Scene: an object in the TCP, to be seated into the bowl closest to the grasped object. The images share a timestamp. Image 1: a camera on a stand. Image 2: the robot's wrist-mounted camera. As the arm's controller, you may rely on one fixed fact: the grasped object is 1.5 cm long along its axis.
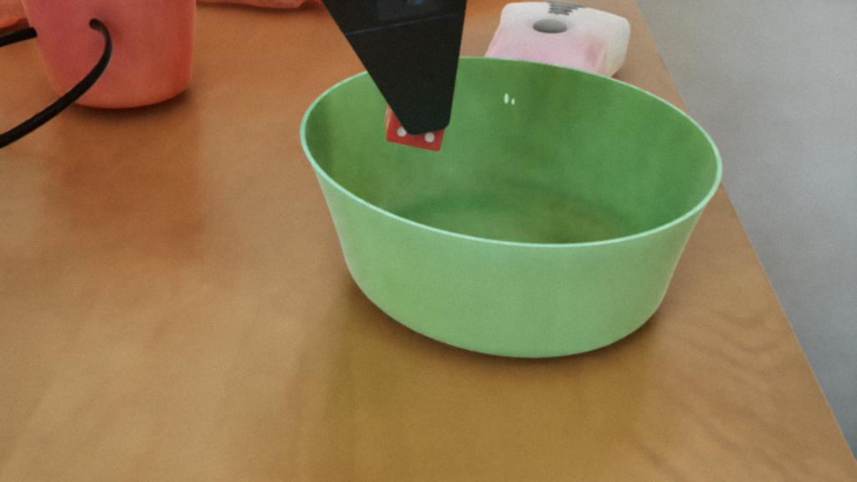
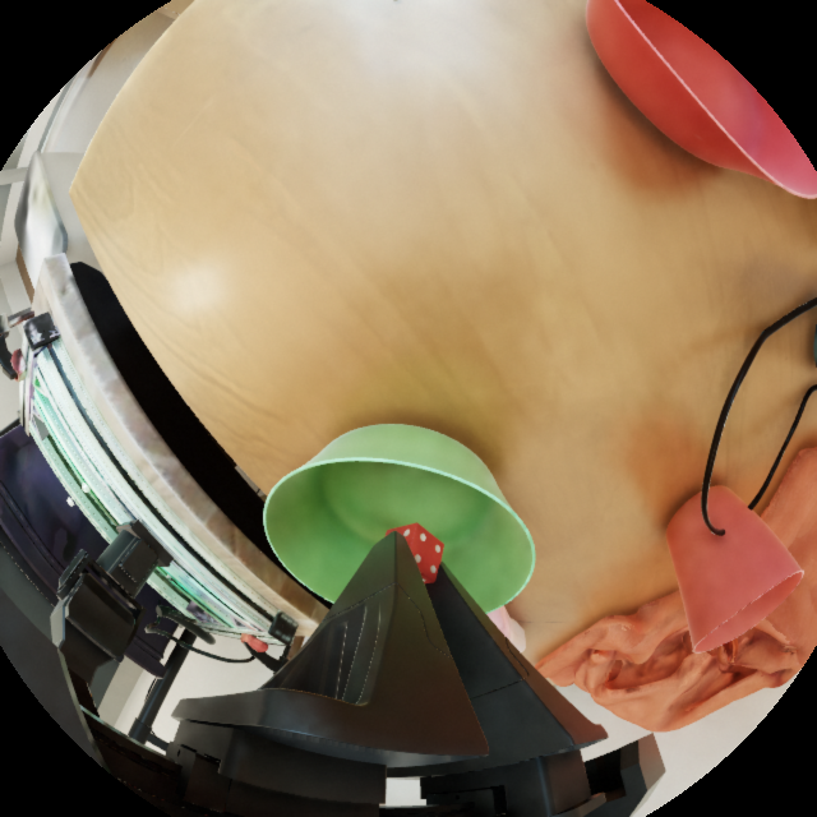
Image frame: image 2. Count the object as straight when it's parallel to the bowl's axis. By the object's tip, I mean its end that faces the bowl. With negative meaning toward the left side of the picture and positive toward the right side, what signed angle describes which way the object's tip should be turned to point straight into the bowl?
-5.0°
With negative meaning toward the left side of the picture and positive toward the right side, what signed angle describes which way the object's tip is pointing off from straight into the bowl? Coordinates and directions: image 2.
+5.0°
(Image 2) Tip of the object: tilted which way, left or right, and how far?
5.0° to the right
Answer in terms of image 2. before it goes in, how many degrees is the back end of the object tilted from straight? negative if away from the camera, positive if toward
-10.2°
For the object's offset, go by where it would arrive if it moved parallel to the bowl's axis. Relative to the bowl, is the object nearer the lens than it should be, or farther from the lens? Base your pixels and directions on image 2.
Nearer
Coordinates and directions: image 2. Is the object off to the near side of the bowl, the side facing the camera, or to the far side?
near
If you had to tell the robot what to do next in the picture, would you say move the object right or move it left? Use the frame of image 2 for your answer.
I'd say move it left.
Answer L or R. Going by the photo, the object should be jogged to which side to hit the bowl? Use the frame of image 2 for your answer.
L
